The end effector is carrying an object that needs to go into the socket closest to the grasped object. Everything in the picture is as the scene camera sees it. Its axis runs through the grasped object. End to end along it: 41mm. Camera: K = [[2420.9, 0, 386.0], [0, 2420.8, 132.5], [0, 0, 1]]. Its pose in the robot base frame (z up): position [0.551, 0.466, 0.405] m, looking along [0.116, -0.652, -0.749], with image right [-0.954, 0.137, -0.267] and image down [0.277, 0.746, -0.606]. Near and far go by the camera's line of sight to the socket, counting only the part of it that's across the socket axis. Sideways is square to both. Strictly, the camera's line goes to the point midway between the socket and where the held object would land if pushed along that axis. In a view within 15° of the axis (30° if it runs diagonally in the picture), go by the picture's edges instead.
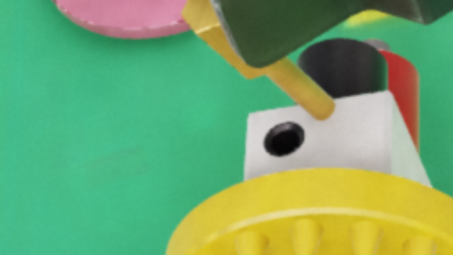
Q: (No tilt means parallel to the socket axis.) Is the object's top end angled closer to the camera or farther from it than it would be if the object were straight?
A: It's angled closer to the camera.
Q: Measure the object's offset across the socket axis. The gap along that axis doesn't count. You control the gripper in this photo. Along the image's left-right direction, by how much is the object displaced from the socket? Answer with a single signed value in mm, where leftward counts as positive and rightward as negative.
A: -9.1 mm
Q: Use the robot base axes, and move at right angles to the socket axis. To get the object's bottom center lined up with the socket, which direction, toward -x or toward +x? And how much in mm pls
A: +x, 8.7 mm
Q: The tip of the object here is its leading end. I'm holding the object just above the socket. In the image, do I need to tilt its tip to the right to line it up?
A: No
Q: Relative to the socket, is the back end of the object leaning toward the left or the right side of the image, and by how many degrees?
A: Toward the left side, 14.7 degrees
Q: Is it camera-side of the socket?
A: No.
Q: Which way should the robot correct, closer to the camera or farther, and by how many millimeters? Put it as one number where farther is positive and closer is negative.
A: -1.1 mm
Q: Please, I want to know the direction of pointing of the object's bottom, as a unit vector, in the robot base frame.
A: [-0.24, -0.11, -0.97]
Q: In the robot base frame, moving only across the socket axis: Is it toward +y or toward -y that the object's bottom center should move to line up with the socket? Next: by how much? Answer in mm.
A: +y, 3.0 mm
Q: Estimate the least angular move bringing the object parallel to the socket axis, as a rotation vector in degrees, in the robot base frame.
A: [6, -14, 0]
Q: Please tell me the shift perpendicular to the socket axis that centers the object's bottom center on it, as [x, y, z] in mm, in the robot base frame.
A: [8.7, 3.0, 0.0]
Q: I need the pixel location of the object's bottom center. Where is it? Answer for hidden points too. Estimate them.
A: (325, 110)
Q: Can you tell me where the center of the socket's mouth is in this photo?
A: (284, 139)
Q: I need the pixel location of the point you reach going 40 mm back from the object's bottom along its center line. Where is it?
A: (211, 6)
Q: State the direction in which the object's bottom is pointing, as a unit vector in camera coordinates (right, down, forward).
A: [0.47, 0.44, 0.77]
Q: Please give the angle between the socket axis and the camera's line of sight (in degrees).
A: 42.4°
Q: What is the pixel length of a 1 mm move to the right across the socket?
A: 5.5
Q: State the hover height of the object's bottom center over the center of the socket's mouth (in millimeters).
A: 1.0 mm
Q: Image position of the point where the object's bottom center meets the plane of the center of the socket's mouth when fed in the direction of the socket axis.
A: (327, 113)
